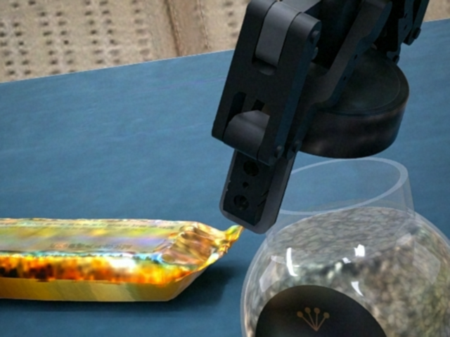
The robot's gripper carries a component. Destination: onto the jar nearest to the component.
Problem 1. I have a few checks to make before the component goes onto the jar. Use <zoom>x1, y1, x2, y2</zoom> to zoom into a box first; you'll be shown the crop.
<zoom>190, 30, 450, 290</zoom>
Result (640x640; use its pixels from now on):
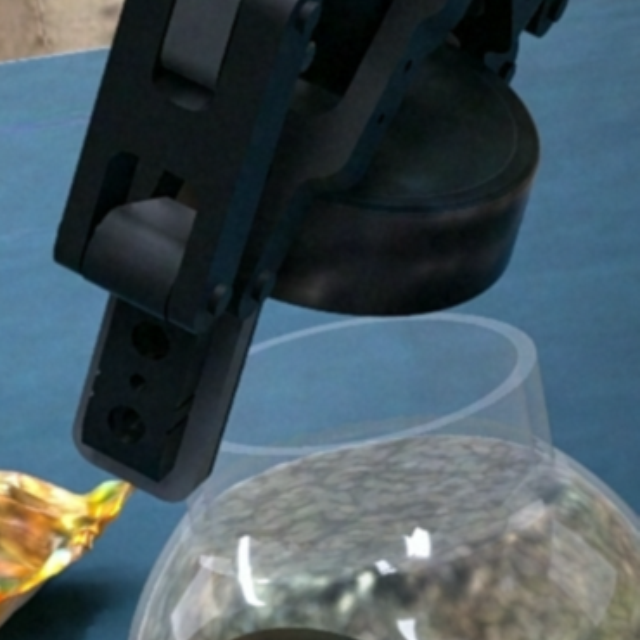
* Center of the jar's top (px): [351, 381]
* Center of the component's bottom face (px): [313, 201]
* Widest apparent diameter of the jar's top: 372 px
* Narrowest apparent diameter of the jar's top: 128 px
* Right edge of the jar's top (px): [537, 346]
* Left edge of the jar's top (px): [167, 415]
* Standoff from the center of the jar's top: 31.3 mm
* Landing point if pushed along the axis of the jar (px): [347, 382]

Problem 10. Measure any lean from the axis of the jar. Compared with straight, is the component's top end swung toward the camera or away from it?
The top end is swung toward the camera.

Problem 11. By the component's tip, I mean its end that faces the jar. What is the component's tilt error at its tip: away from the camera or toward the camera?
The tip is off by 16° away from the camera.

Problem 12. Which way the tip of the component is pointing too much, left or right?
It points too much to the left.

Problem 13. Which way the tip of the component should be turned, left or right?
It should be turned to the right.
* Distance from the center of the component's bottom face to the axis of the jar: 0.8 mm
